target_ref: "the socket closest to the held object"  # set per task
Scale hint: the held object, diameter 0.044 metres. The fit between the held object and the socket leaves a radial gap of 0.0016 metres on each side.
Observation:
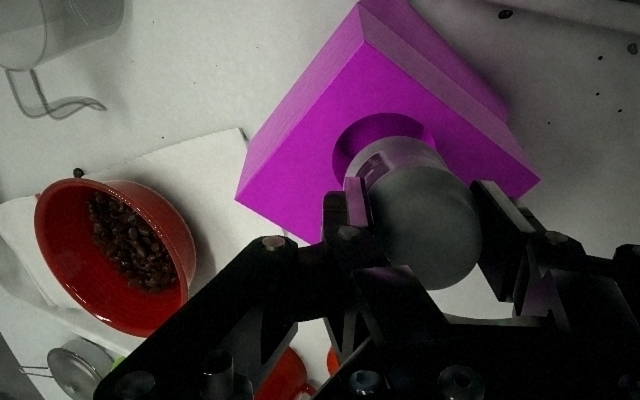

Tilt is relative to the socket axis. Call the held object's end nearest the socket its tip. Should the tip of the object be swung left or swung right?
It should be swung right.
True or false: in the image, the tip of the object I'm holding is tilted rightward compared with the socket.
False
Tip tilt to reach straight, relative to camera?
20° toward the camera.
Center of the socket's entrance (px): (383, 160)
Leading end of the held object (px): (396, 188)
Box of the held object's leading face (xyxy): [342, 135, 449, 239]
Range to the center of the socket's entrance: 23.1 cm
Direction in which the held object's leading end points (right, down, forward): [0.00, -0.25, 0.97]
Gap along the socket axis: 25 mm
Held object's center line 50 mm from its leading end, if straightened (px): (412, 272)
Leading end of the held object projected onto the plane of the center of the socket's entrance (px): (390, 158)
